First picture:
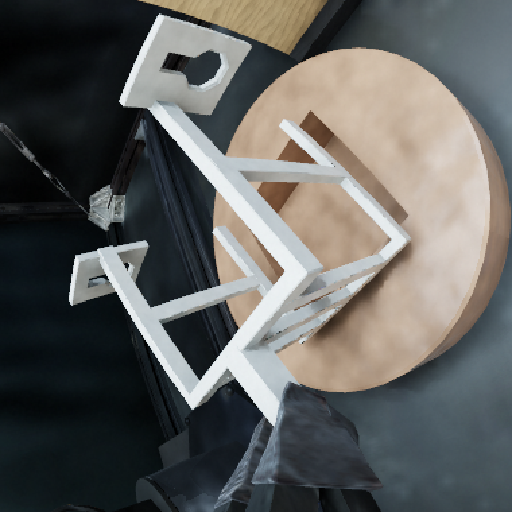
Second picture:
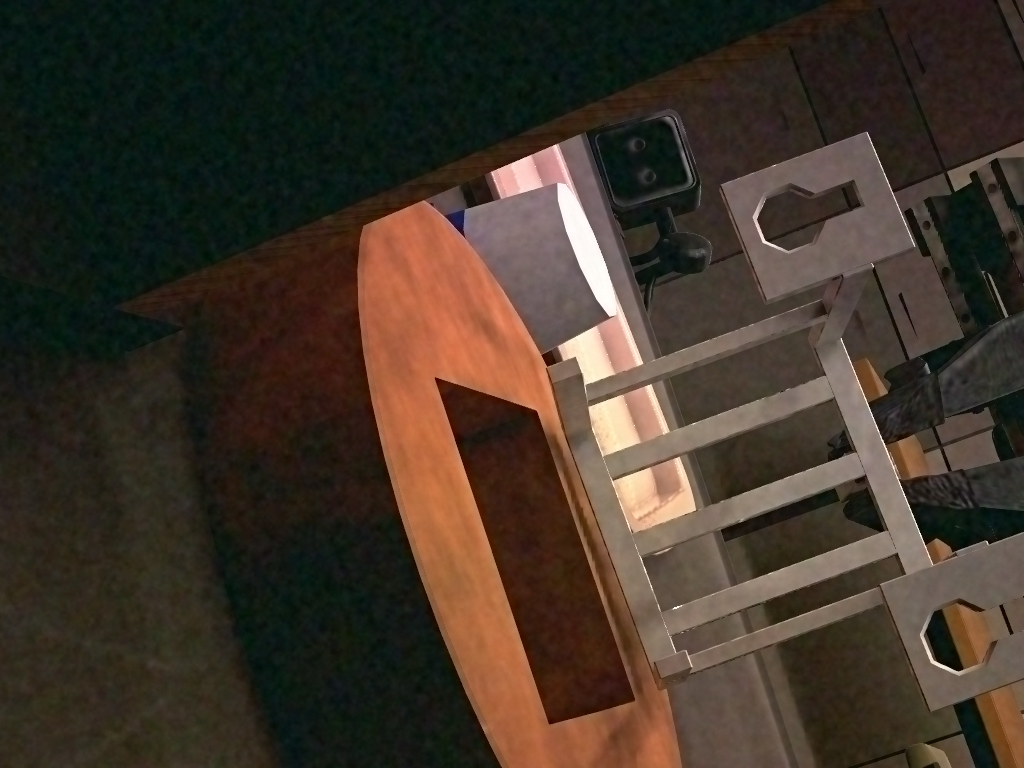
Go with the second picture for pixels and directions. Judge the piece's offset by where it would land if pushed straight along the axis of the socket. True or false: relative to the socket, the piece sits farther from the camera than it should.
True
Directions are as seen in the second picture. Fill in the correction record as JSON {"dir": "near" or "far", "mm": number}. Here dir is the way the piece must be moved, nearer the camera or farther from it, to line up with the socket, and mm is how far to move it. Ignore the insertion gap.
{"dir": "near", "mm": 11.6}
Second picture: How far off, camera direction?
11.6 mm too far from the camera.
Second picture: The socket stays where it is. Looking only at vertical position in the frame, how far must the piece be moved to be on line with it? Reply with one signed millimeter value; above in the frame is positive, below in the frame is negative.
+2.6 mm
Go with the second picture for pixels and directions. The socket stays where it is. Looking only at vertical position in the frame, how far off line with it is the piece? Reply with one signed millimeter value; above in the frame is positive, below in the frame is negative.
-2.6 mm
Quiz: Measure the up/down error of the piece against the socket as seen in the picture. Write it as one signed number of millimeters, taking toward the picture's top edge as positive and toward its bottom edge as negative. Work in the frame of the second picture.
-2.6 mm
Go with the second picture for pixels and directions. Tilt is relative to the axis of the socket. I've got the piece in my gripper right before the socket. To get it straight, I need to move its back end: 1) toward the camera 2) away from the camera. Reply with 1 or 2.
1
